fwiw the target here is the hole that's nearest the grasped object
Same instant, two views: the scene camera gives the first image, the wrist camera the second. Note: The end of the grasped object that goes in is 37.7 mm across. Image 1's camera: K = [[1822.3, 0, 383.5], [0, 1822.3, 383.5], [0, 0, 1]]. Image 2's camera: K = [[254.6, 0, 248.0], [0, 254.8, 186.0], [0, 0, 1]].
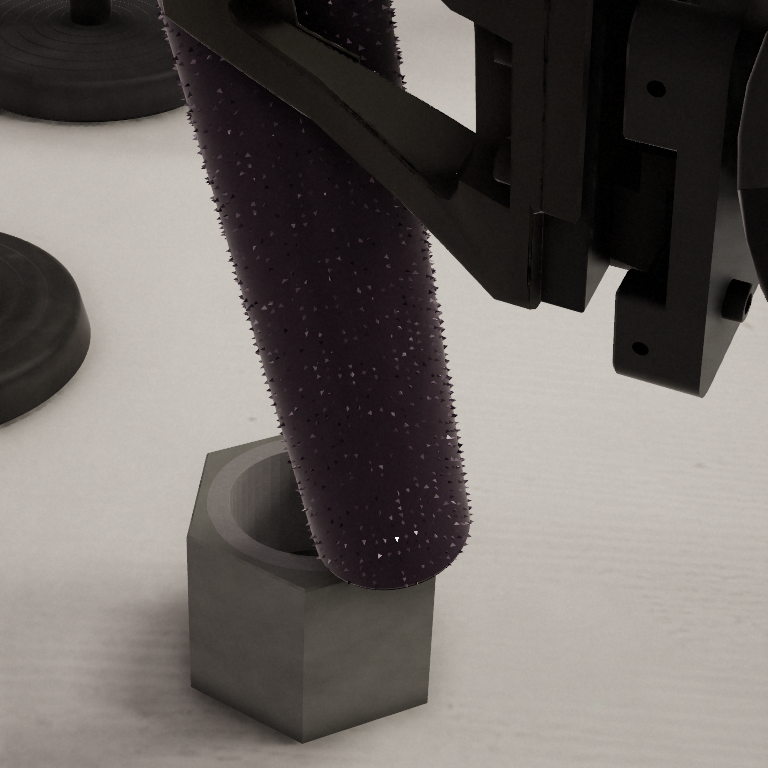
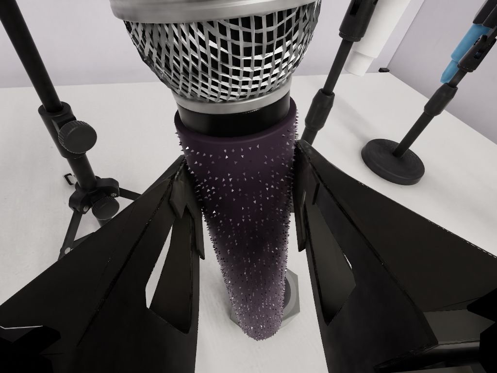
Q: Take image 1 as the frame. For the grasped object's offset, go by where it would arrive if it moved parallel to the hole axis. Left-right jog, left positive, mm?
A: 17 mm
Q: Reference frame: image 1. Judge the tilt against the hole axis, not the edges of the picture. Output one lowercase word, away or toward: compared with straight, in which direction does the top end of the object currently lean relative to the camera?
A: toward
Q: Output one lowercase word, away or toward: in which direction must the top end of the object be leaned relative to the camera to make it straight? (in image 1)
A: away
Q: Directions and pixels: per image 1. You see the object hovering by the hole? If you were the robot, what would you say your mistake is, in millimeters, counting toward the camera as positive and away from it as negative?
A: +21 mm
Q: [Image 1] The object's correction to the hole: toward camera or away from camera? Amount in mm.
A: Away from camera, 21 mm.
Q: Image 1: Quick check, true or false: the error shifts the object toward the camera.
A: True
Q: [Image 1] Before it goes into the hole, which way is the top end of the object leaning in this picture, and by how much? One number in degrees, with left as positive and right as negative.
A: 10.7°
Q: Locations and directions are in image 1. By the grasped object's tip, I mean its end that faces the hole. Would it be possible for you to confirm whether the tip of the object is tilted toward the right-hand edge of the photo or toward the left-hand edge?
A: It is tilted toward the right-hand edge.
